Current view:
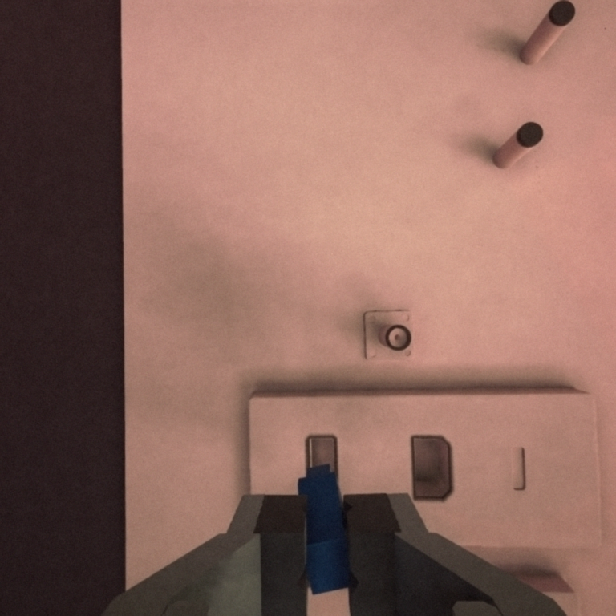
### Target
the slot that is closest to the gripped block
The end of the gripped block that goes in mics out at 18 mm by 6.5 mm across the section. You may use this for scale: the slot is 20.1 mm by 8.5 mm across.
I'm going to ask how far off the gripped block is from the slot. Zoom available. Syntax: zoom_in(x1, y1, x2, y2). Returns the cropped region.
zoom_in(200, 370, 430, 600)
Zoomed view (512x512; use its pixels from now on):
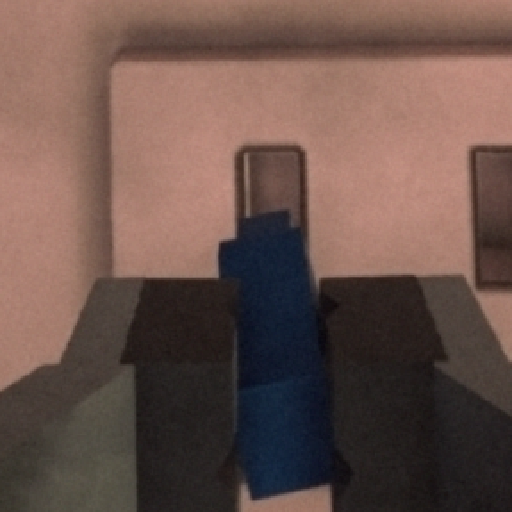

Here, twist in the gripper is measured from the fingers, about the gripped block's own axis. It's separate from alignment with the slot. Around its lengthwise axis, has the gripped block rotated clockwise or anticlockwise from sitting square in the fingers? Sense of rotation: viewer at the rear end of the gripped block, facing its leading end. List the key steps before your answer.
Across its leading end, its midline runs from (255, 292) to (307, 279)
Square in the fingers, that would run from (255, 286) to (307, 285)
So it's rolled about 13° anticlockwise
Answer: anticlockwise

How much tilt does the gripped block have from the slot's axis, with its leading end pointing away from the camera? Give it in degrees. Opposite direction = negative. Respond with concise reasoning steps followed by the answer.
If it were straight, the gripped block would be seen about 27° from end-on
It's seen about 26° from end-on
Its rear end leans 27 - 26 = 1° nearer to the camera, so its leading end points further from the camera
Answer: 1

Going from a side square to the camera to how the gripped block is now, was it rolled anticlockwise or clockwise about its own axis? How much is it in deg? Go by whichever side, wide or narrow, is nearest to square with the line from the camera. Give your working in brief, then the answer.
Across its leading end, its midline runs from (255, 292) to (307, 279)
Square to the camera, that would run from (255, 286) to (307, 285)
So it's rolled about 12° anticlockwise
Answer: 12 degrees anticlockwise

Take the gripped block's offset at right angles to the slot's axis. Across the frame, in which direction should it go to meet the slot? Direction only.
left

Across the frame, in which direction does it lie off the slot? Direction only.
right

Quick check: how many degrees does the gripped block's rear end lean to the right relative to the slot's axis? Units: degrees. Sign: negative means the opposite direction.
1

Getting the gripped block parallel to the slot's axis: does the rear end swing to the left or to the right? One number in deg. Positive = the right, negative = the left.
-1

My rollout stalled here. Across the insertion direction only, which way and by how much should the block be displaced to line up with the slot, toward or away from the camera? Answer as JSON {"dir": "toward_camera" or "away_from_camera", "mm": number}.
{"dir": "away_from_camera", "mm": 3.3}

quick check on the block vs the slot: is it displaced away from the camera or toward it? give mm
toward the camera, 3.3 mm

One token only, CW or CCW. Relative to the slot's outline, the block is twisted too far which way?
CCW

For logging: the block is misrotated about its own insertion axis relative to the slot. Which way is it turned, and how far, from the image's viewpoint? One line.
counterclockwise 13 degrees
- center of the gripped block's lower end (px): (281, 285)
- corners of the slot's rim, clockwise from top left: (243, 152), (298, 152), (302, 284), (247, 284)
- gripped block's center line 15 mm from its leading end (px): (284, 360)
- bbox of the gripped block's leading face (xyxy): [237, 207, 325, 365]
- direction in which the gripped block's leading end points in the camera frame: [0.03, 0.04, 1.00]
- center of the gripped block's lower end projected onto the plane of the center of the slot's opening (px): (281, 197)
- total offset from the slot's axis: 3.5 mm
